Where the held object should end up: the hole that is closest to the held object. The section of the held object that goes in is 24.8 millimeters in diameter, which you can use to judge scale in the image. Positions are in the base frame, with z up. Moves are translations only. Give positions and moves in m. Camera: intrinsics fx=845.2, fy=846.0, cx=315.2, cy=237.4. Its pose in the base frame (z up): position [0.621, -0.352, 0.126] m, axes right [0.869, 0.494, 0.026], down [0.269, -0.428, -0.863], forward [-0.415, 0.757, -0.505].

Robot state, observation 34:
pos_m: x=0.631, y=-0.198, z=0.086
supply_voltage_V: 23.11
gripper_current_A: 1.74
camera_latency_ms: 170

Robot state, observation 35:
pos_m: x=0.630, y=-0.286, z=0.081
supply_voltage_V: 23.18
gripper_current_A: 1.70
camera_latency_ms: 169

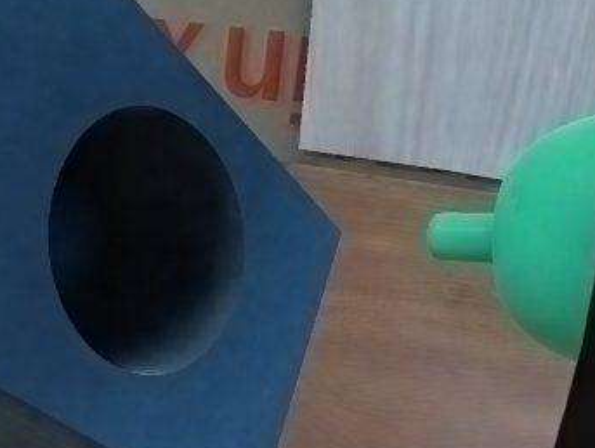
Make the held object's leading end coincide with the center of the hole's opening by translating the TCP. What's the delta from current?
x=-0.027, y=-0.006, z=-0.006
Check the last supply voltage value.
23.18 V
